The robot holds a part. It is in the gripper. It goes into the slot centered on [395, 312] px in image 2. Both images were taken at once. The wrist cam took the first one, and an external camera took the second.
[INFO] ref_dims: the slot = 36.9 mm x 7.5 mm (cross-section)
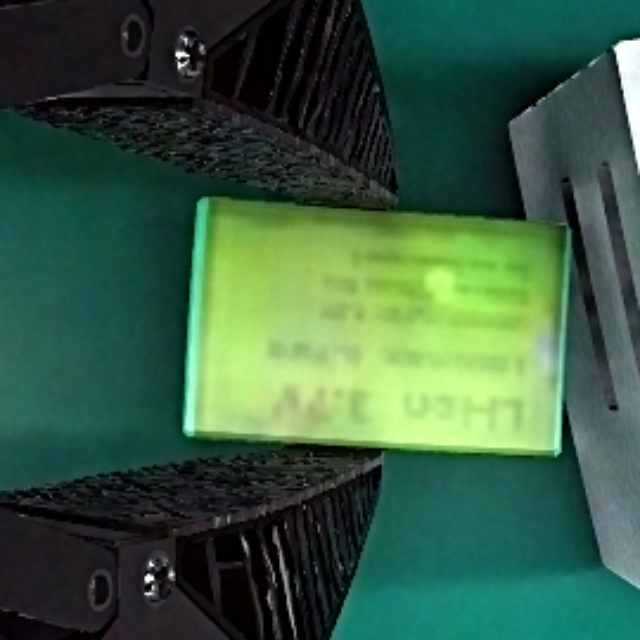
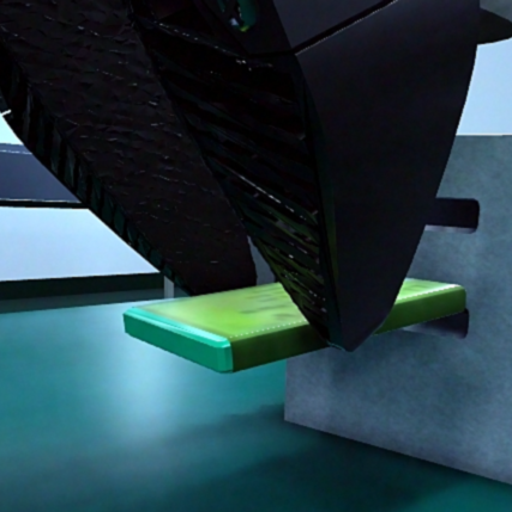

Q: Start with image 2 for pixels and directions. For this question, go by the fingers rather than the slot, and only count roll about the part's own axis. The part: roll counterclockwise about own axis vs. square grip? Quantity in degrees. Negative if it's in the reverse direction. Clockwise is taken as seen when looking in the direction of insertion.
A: +1

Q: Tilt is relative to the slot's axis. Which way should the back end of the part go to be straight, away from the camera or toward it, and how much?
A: Toward the camera, 17 degrees.

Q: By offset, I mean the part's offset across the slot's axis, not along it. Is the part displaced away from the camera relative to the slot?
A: No

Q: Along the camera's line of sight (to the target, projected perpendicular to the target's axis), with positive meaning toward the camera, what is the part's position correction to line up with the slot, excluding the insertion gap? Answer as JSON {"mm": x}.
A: {"mm": -8}

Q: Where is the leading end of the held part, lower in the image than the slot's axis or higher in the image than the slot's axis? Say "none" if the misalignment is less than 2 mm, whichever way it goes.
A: higher

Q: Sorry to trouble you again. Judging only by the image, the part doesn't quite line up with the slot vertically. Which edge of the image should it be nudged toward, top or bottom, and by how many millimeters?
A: Bottom, 5 mm

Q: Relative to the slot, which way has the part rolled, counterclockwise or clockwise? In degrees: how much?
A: 2° counterclockwise

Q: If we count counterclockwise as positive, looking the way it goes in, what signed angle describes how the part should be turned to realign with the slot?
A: -2°
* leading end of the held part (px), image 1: (564,341)
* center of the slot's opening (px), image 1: (588,295)
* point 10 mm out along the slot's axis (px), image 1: (526,308)
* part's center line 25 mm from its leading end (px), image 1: (397,330)
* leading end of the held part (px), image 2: (405,288)
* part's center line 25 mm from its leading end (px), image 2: (315,307)
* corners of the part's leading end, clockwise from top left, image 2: (351,268), (469,285), (468,312), (352,291)
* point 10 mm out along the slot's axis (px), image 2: (373,318)
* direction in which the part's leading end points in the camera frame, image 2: [0.74, -0.20, 0.64]
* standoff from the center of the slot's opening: 7 mm
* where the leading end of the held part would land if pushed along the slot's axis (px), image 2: (419,286)
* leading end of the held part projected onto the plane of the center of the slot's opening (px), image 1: (607,331)

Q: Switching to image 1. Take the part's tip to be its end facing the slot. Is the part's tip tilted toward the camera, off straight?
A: Yes.
